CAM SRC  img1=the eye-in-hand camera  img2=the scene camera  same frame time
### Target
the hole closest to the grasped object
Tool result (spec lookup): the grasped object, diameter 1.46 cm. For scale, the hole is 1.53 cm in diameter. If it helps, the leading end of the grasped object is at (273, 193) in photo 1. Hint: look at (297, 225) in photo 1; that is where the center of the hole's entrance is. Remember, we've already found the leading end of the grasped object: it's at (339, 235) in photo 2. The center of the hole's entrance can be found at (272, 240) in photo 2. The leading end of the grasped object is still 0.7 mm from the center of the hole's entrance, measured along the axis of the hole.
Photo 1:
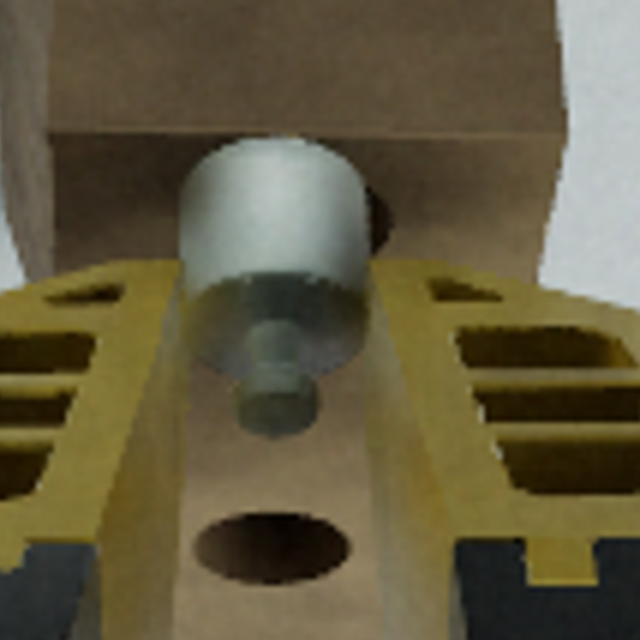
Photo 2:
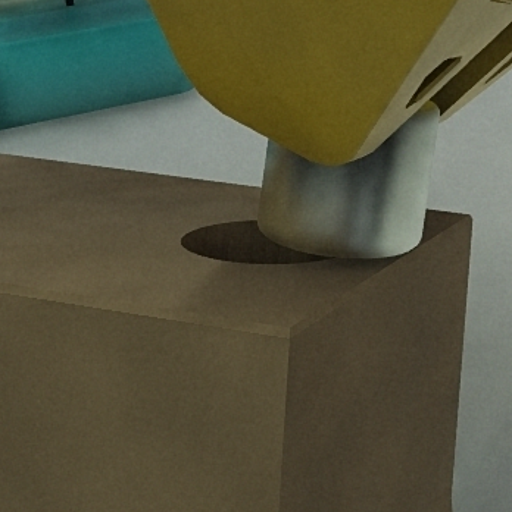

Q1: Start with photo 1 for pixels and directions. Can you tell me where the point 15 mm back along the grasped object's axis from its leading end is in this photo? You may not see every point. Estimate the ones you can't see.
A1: (275, 352)
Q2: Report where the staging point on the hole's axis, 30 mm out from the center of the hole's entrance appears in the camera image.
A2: (300, 573)
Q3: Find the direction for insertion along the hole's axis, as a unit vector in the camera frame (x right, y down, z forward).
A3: [0.00, -0.78, 0.63]
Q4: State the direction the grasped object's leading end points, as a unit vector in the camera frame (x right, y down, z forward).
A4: [-0.02, -0.72, 0.69]
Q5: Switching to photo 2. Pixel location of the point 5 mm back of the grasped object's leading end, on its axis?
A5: (347, 182)
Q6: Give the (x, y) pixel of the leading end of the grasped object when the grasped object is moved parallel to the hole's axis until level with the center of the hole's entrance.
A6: (339, 242)
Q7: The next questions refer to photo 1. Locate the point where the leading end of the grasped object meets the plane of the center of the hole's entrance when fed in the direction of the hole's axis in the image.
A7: (273, 186)
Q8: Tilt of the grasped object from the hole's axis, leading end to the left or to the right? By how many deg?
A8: 1° left
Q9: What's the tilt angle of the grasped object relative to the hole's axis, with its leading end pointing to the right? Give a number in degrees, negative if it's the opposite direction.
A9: -1
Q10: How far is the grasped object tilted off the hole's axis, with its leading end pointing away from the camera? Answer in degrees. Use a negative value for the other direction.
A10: 5
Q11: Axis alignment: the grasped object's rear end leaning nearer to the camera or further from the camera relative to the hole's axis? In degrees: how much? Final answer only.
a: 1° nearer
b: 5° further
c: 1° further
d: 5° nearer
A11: d
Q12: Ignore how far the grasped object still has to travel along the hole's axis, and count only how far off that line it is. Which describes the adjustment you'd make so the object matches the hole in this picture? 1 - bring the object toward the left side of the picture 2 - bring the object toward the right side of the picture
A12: 2
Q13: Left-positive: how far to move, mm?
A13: -1.9 mm
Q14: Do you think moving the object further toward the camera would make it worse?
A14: Yes
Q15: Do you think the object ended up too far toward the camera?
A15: Yes
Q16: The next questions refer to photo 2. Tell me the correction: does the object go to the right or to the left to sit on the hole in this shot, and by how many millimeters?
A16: To the left, 5.8 millimeters
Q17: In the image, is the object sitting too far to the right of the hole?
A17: Yes
